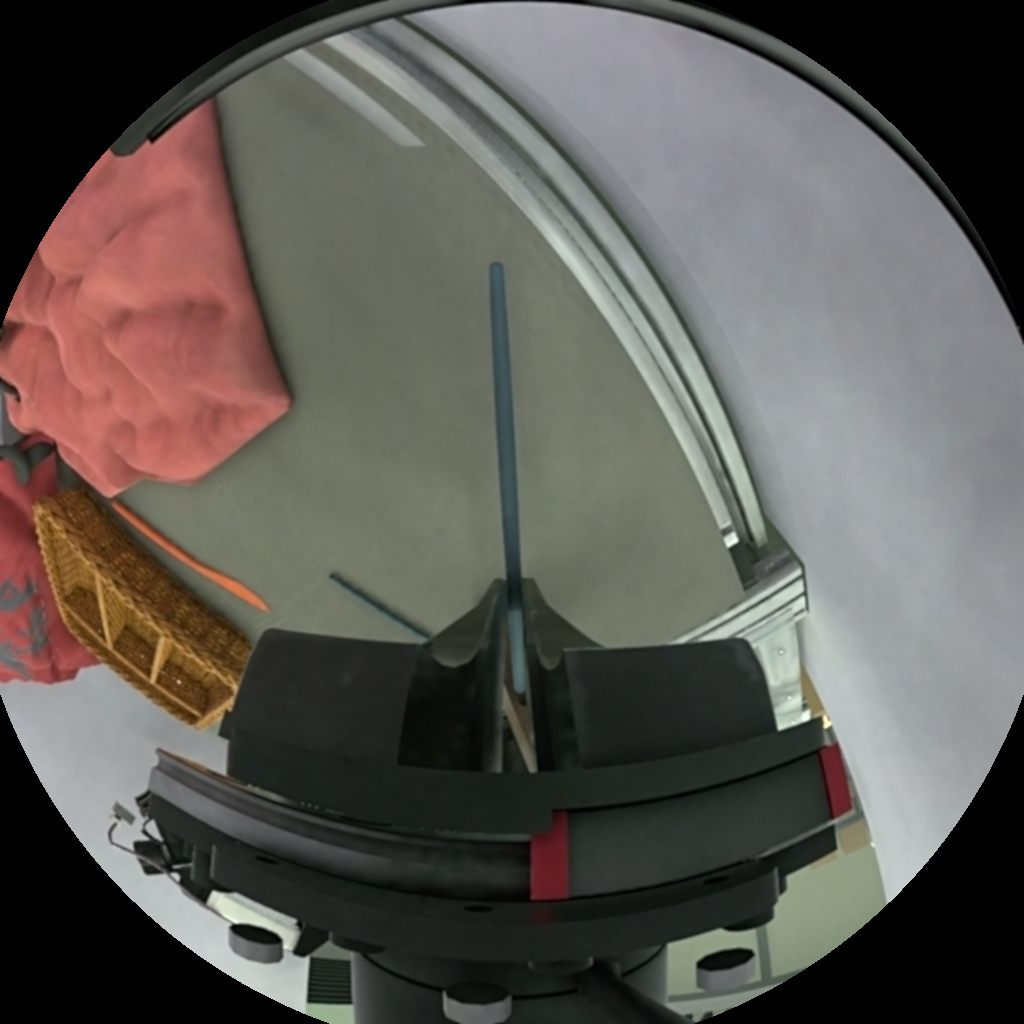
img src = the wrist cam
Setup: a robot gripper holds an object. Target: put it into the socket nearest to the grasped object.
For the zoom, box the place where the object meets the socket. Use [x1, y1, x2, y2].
[470, 620, 570, 720]
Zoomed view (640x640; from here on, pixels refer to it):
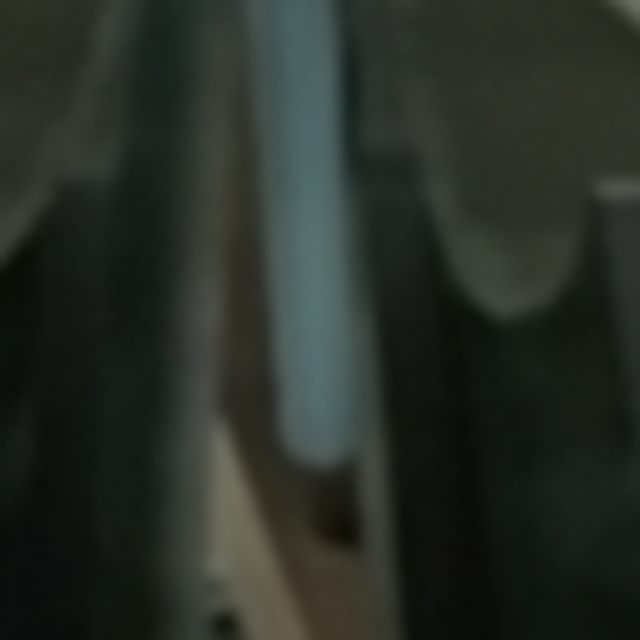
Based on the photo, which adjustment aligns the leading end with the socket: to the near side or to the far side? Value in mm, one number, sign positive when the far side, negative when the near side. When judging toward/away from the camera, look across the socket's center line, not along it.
-6.1
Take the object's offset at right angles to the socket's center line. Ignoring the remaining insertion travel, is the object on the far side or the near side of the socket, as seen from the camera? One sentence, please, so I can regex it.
It is on the far side.
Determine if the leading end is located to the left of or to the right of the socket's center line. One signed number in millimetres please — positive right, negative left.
-2.2
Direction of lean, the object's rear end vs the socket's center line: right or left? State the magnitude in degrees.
0.1° left
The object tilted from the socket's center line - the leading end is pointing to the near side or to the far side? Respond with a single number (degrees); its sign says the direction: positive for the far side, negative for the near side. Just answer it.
0.3
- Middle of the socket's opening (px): [351, 510]
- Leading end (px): [322, 436]
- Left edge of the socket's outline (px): [302, 512]
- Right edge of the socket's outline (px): [399, 507]
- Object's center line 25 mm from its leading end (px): [313, 291]
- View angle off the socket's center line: 26.4°
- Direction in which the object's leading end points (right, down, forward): [0.04, 0.82, 0.58]
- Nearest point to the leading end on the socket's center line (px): [350, 495]
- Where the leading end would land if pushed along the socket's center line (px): [323, 451]
